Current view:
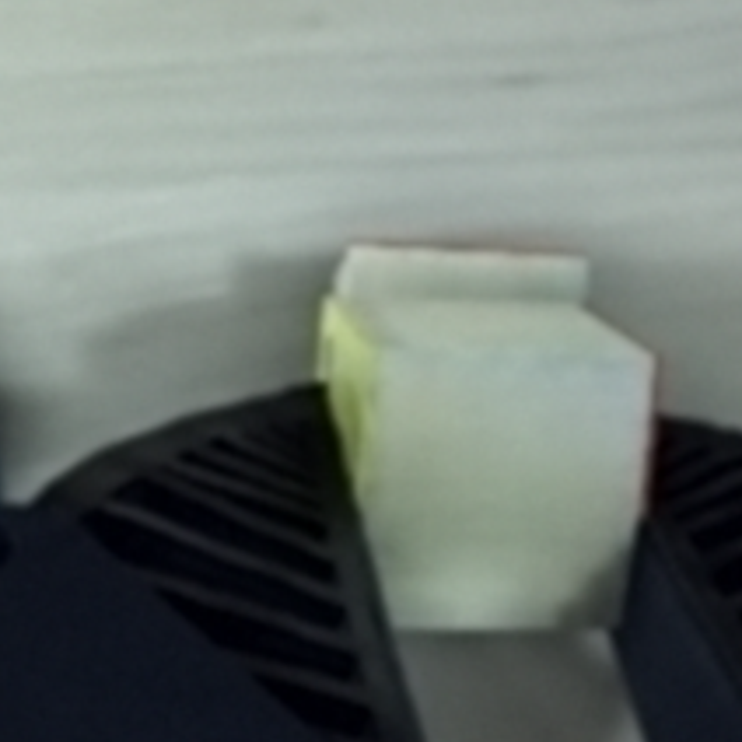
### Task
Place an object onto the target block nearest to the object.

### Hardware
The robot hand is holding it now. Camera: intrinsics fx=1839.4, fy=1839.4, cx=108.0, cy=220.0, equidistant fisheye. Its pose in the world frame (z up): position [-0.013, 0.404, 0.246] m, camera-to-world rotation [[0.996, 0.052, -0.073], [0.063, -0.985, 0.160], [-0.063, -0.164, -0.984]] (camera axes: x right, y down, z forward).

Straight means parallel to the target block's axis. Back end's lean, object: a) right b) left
a
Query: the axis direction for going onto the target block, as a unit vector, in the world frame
[0.00, 0.00, -1.00]
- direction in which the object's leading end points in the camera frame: [-0.03, -0.14, 0.99]
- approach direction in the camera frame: [0.06, 0.16, 0.98]
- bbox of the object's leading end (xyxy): [307, 295, 581, 545]
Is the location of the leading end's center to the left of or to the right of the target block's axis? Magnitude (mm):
3.2 mm left
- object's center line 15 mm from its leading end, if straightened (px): (462,416)
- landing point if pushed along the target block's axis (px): (439,426)
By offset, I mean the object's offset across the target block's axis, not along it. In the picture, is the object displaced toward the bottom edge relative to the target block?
Yes
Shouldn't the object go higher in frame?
Yes
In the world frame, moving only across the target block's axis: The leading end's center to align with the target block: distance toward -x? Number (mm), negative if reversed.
-2.8
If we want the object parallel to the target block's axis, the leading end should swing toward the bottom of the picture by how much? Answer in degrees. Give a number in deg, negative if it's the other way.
17
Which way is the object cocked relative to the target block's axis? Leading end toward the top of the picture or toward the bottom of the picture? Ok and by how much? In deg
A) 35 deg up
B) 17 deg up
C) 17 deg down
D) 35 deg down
B
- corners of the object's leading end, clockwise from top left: (324,295), (581,303), (558,545), (307,542)
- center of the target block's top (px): (465,370)
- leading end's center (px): (445,423)
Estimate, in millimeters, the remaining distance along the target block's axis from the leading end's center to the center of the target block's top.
Unclear from nearly end-on: about 0 to 14 mm. A side view would settle it.
